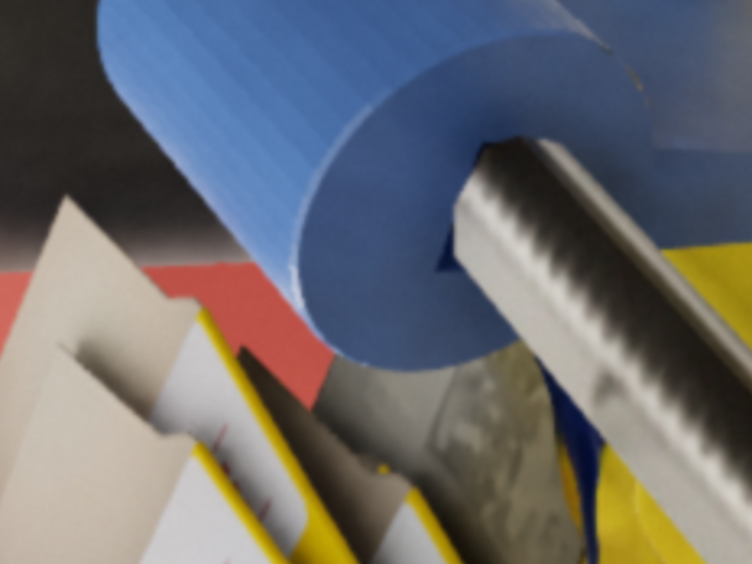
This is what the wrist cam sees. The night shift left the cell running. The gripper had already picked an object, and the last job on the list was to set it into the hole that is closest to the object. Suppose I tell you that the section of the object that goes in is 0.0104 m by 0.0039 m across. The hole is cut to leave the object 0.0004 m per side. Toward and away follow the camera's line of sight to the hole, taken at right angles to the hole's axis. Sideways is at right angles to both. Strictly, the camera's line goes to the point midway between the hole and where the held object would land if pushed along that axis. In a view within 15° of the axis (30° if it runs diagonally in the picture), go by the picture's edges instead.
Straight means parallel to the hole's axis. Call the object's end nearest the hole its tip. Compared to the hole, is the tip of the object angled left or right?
Right.

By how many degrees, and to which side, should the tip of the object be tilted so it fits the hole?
2° to the left

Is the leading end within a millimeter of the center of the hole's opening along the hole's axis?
yes

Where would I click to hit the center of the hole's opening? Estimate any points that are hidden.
[485, 207]

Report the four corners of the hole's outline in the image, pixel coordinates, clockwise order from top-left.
[481, 142], [535, 143], [488, 269], [434, 272]

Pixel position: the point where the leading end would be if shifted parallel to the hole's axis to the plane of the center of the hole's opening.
[486, 174]

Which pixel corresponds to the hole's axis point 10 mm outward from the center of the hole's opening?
[554, 279]

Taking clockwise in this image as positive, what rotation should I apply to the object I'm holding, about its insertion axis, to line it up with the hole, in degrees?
-8°

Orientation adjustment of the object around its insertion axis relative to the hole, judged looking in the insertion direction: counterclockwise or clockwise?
counterclockwise

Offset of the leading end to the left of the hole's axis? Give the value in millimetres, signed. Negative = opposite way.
-2

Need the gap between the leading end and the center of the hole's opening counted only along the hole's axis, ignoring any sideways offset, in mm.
1 mm

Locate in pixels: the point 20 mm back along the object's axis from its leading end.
[625, 334]

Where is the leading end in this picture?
[491, 180]

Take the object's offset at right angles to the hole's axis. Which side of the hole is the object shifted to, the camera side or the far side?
The camera side, 2 mm.

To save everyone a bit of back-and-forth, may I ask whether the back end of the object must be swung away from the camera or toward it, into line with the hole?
Away

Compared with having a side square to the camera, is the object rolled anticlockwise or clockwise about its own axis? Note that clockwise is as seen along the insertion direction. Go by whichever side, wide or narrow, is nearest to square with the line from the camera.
anticlockwise

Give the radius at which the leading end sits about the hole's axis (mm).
3 mm
